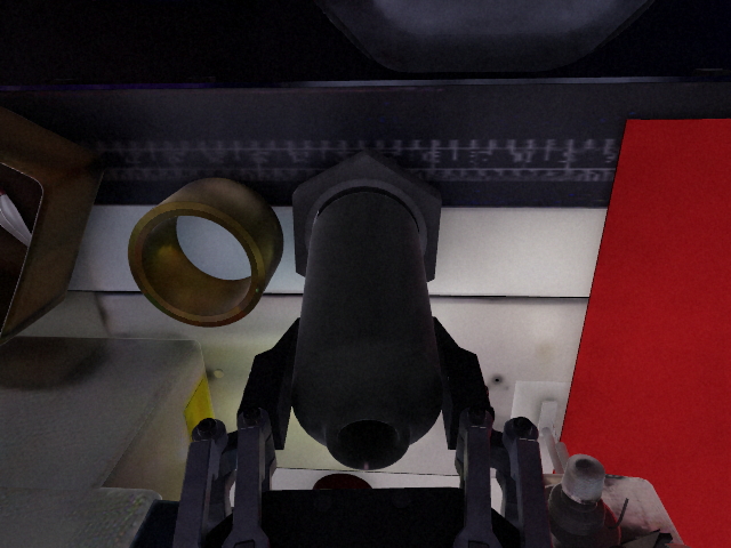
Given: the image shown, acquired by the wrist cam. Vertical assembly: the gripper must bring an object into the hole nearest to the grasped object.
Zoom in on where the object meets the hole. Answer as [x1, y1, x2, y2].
[140, 90, 560, 510]
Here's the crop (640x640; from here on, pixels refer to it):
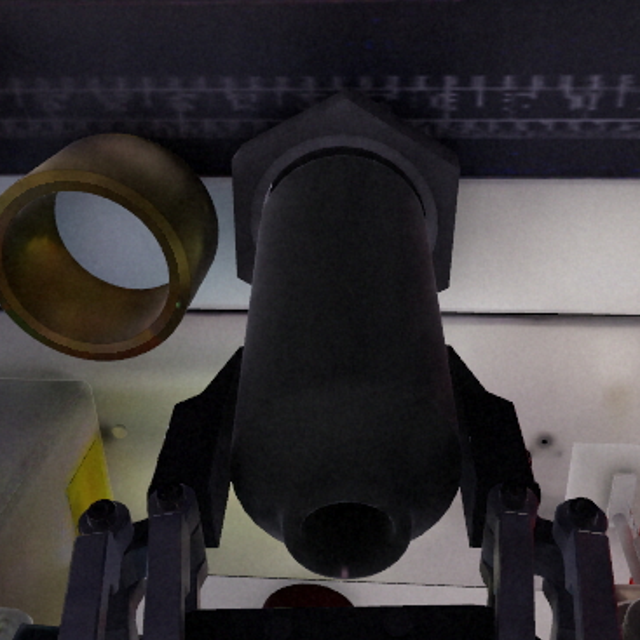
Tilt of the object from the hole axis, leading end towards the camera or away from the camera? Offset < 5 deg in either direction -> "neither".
neither
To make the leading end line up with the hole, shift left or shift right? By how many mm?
0.2 mm left
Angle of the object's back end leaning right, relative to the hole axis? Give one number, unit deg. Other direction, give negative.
5
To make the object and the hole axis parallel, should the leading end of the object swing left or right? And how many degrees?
5 deg right
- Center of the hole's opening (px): [343, 226]
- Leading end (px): [342, 231]
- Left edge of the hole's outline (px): [261, 210]
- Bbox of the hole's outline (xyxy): [261, 147, 425, 298]
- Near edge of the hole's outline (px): [358, 147]
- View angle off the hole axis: 23 deg
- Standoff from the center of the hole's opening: 3.5 mm
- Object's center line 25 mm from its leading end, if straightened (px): [337, 259]
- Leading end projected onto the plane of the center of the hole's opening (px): [343, 227]
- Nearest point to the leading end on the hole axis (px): [342, 230]
